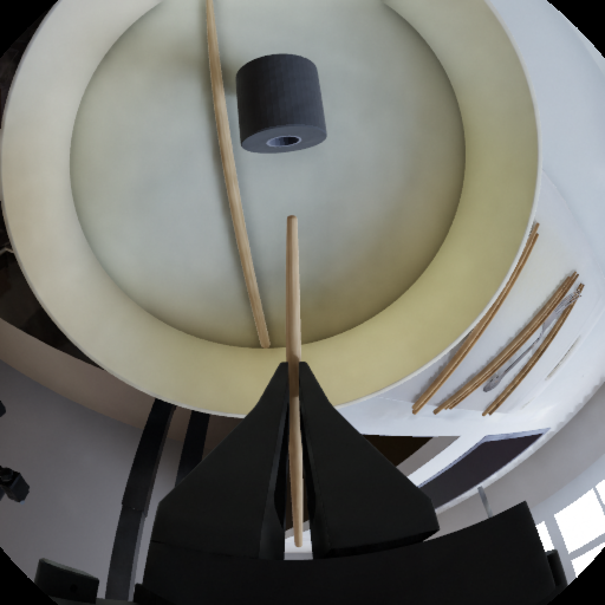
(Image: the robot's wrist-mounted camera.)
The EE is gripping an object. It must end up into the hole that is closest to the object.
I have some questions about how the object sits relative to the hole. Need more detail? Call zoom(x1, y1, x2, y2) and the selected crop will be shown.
zoom(180, 90, 380, 290)
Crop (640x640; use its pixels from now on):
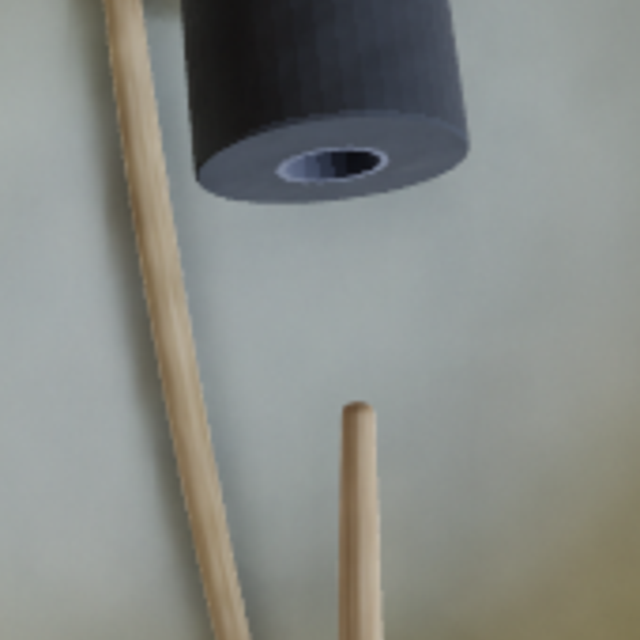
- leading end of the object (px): (357, 401)
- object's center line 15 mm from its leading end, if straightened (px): (373, 536)
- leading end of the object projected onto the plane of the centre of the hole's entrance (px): (331, 171)
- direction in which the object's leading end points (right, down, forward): [0.00, -0.96, -0.28]
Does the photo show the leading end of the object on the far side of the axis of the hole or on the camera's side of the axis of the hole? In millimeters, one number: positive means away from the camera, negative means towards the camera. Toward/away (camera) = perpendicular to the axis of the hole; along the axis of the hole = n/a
2.0
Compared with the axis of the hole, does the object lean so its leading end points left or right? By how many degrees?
right, 6°
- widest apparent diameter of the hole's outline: 96 px
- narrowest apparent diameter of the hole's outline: 29 px
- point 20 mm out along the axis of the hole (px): (352, 340)
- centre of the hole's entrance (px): (332, 165)
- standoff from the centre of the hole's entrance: 26.5 mm
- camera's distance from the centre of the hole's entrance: 9.8 cm
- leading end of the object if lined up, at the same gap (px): (359, 400)
